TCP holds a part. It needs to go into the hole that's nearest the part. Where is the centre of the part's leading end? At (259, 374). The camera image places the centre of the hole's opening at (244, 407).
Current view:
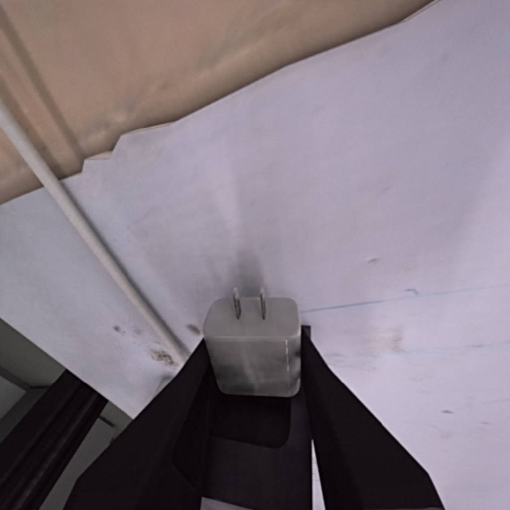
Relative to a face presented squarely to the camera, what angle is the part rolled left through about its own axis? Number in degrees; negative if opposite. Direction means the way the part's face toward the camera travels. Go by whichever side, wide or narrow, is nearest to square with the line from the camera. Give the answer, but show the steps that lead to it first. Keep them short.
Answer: Across its leading end, its midline runs from (221, 372) to (298, 375)
Square to the camera, that would run from (221, 380) to (297, 368)
So it's rolled about 12° left
Answer: 12

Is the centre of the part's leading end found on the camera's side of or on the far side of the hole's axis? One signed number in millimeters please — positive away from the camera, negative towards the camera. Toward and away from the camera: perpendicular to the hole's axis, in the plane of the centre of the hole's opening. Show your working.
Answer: Leading end at (259, 374), hole at (244, 407)
Gap along the axis ≈ 2.9 mm
Pushed straight in, it lands at (259, 376)
Its miss has a component of 26.6 px away from the camera
Scale that way ≈ 1.78 px/mm
Offset = 26.6 / 1.78 = 14.9 mm
Answer: 14.9

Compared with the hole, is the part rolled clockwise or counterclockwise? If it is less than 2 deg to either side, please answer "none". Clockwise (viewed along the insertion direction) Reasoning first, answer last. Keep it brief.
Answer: Across its leading end, its midline runs from (221, 372) to (298, 375)
Matched to the hole, that would run from (222, 369) to (298, 379)
So it's rolled about 6° counterclockwise
Answer: counterclockwise

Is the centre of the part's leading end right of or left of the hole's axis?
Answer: right

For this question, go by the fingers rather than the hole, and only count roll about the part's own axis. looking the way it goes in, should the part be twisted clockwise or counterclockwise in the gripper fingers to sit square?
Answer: counterclockwise

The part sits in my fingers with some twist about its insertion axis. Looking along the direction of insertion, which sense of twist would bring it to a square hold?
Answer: Counterclockwise

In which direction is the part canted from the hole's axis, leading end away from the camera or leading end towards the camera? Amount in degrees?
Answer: towards, 4 deg

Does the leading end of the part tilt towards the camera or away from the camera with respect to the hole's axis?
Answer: towards

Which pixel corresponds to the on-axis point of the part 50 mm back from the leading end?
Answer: (251, 312)

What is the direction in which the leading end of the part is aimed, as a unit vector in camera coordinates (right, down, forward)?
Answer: [0.09, 0.86, 0.50]

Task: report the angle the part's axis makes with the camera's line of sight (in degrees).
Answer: 33 deg

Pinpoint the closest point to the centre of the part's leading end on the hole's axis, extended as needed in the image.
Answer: (243, 405)
